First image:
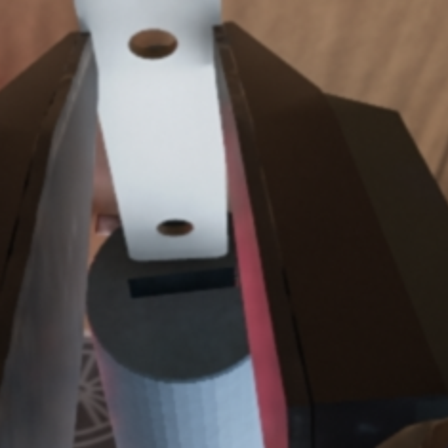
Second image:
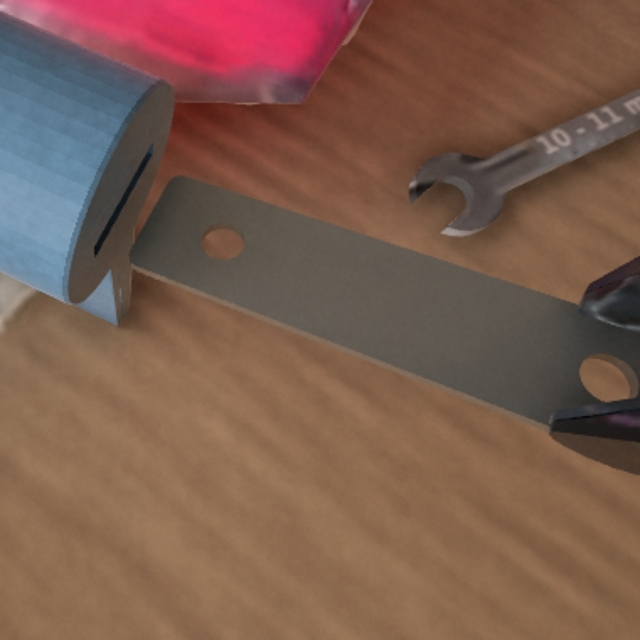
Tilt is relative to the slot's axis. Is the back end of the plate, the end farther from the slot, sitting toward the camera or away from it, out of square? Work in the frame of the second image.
Toward the camera
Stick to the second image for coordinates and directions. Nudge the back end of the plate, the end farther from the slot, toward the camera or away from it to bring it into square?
Away from it
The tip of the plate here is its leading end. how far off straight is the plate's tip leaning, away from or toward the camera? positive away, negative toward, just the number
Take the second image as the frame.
+10°
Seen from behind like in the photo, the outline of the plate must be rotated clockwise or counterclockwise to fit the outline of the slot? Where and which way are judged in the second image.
counterclockwise
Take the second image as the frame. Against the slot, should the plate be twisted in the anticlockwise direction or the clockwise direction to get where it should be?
anticlockwise
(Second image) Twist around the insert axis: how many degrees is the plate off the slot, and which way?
4°, clockwise
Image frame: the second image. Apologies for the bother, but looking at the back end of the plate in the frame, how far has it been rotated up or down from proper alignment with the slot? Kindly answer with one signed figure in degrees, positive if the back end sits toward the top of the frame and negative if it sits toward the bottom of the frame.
+4°
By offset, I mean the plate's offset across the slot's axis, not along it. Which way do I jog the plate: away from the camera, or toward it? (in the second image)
toward
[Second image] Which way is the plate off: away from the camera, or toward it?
away
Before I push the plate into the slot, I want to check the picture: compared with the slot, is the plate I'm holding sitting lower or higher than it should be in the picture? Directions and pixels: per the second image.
lower
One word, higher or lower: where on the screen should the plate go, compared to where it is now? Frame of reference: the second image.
higher
